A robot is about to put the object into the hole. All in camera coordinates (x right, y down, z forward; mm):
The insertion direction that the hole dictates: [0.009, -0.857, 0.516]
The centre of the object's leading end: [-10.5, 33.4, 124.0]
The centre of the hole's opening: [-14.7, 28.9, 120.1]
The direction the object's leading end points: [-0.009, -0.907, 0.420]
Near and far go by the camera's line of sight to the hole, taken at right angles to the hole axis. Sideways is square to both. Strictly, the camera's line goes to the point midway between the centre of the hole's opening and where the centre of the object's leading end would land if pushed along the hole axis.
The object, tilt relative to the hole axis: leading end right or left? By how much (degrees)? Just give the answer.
left, 2°
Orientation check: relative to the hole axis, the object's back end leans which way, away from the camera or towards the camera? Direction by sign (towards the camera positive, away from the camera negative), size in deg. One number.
-6
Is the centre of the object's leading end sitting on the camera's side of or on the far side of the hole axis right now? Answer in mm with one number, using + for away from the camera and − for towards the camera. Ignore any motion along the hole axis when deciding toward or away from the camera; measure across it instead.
5
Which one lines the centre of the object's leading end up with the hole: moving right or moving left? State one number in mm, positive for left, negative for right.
5
